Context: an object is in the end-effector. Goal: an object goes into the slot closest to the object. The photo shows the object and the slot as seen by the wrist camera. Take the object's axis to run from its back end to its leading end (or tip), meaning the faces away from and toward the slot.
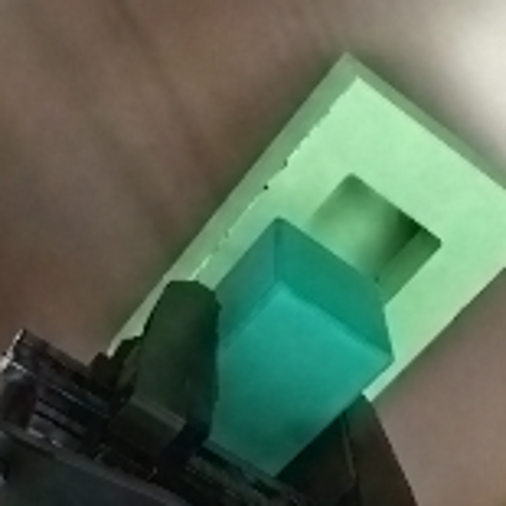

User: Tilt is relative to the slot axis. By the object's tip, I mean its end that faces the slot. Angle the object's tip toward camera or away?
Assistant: away
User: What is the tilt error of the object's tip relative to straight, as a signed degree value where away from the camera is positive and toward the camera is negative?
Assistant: -4°
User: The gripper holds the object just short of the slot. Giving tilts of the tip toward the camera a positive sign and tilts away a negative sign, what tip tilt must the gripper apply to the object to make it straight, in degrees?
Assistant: -4°
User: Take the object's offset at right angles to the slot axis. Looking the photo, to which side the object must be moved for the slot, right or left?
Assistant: Right
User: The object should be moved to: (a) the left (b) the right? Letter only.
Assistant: b
